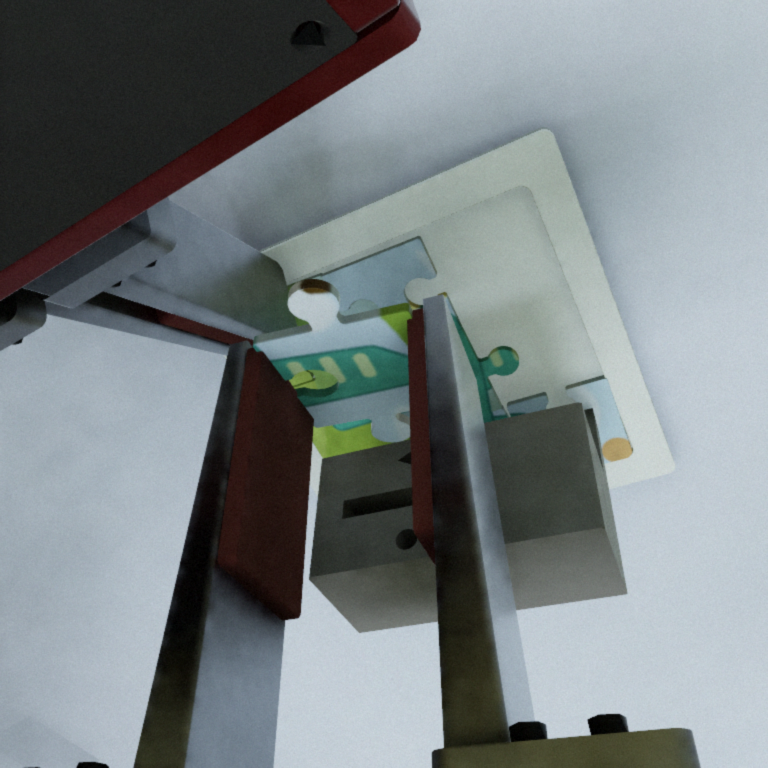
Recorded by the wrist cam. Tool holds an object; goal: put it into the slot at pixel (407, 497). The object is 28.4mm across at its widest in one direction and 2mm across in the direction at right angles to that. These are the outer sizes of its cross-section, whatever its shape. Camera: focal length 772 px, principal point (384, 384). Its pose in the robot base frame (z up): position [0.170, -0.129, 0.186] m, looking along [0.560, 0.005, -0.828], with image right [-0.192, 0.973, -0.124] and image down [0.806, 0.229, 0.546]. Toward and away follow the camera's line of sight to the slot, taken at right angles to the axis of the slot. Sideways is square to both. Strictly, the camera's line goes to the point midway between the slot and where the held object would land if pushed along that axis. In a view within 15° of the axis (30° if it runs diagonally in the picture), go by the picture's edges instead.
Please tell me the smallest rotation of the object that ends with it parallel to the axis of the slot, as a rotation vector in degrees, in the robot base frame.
[5, -6, 3]
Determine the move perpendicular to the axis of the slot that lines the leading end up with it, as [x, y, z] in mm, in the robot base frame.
[3.0, -3.9, 1.8]
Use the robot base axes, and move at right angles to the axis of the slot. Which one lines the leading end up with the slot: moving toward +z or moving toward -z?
+z
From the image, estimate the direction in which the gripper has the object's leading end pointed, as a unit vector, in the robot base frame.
[0.81, 0.44, -0.38]
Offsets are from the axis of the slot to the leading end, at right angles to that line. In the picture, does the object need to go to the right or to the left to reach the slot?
It needs to go to the left.
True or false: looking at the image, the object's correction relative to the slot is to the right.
False
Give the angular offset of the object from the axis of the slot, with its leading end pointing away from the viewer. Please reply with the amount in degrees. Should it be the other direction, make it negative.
8
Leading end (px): (398, 437)
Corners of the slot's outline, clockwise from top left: (343, 500), (474, 474), (475, 493), (342, 519)
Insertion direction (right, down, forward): [0.37, 0.64, 0.68]
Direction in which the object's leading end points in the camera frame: [0.32, 0.55, 0.77]
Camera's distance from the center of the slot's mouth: 17.4 cm
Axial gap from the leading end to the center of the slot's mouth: 18.3 mm
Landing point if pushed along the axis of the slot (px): (427, 486)
